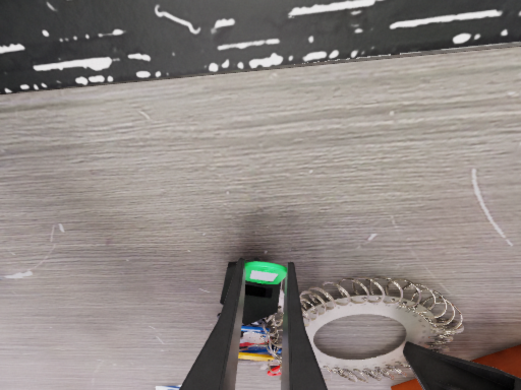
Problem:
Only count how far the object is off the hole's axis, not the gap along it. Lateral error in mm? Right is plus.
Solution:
4.9 mm
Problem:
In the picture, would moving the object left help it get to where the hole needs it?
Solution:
Yes
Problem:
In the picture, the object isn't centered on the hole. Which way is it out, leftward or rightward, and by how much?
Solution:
Rightward, 4.9 mm
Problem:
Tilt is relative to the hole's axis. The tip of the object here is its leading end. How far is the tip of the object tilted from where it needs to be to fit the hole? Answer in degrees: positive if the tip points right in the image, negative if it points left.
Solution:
+3°
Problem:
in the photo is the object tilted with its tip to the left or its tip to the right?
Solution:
right
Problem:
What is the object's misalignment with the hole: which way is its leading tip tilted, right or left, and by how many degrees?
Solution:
Right, 3 degrees
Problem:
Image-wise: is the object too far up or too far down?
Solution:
Too far up
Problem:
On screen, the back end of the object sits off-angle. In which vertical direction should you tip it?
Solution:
Down
